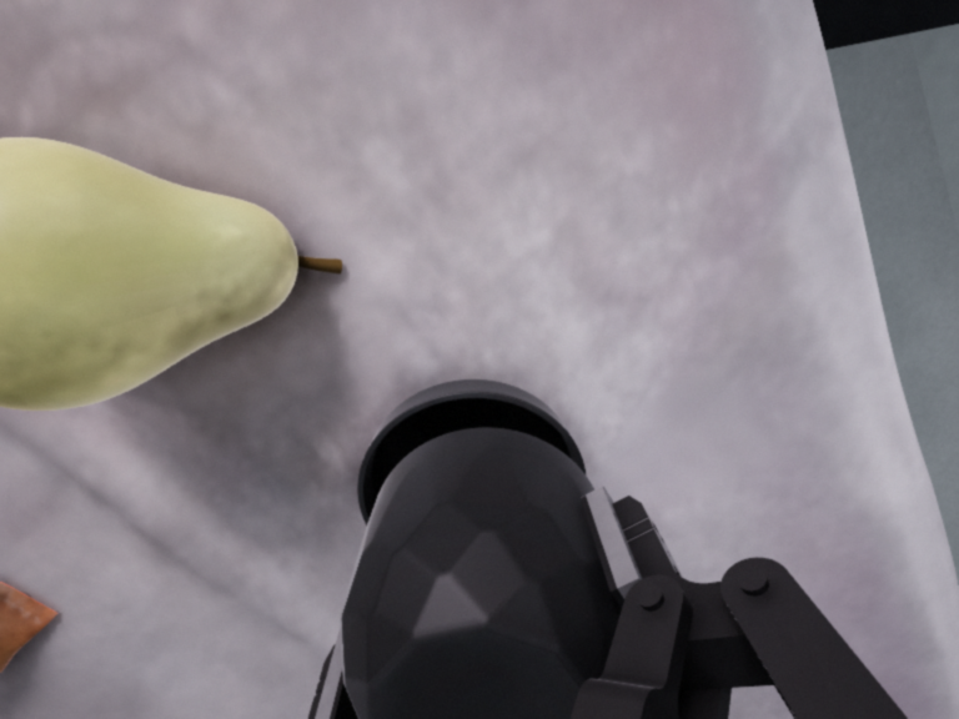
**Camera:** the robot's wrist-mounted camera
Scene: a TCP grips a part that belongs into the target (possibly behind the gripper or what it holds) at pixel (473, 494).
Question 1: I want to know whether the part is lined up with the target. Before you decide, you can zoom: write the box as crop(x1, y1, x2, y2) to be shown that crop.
crop(200, 179, 740, 719)
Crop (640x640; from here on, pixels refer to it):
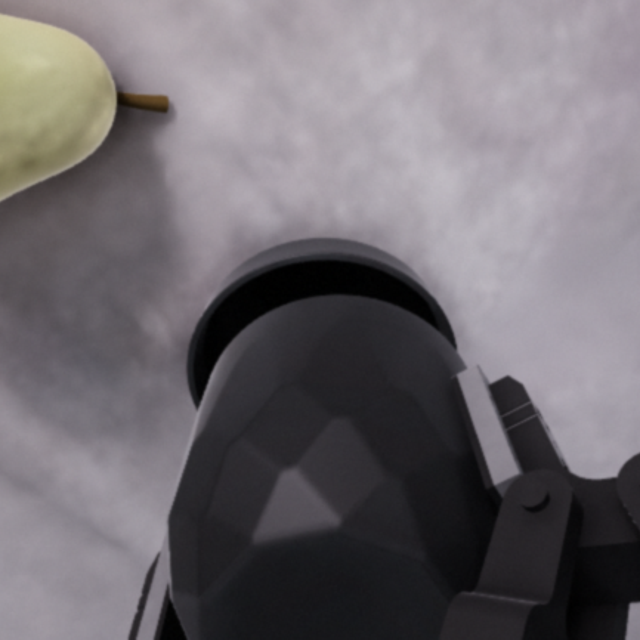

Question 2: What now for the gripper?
Swing the part's back end 4° right and 8° to the far side, pivoting on its leading end. Shift the part 4.0 mm left. Then push it straight in.
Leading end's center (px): (340, 422)
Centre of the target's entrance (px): (323, 374)
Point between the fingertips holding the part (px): (339, 467)
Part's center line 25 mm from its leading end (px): (338, 483)
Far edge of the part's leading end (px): (346, 536)
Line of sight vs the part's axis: 33°
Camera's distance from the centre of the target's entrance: 20.4 cm
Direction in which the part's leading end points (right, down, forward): [0.03, -0.27, 0.96]
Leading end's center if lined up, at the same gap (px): (326, 424)
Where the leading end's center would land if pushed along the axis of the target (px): (336, 372)
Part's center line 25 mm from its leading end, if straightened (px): (346, 494)
